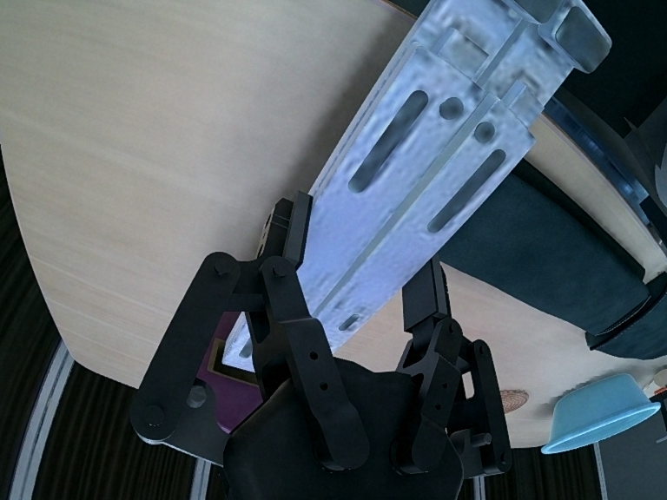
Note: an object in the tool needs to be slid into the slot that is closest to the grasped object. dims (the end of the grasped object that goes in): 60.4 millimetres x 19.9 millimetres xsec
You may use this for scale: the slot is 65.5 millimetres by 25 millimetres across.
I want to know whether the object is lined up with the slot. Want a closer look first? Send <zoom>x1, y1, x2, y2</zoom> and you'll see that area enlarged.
<zoom>150, 90, 560, 500</zoom>
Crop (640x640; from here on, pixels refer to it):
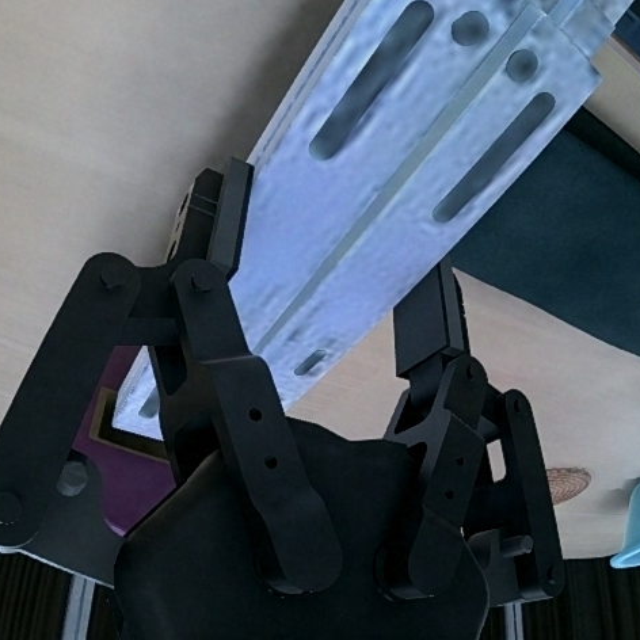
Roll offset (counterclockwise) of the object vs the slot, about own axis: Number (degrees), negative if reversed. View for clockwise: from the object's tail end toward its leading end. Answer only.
0.6
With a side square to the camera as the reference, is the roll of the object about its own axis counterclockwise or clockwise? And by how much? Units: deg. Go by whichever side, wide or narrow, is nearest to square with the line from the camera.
26.7° counterclockwise
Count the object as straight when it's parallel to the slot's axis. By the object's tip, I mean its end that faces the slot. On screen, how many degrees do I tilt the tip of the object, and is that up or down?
4.3°, up
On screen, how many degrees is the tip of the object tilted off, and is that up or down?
4.3°, down
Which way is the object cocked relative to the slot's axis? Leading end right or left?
right
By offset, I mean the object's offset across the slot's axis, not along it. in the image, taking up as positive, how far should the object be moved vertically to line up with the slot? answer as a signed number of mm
-1.8 mm
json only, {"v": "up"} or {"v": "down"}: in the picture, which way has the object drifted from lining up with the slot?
{"v": "up"}
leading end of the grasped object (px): [175, 426]
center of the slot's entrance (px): [166, 435]
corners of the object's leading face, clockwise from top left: [118, 390], [234, 424], [232, 459], [110, 427]
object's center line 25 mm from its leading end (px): [193, 403]
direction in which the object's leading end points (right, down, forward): [-0.47, 0.64, 0.60]
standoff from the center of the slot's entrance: 9.9 mm
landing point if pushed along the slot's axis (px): [168, 432]
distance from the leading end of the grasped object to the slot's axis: 2.0 mm
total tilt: 6.0°
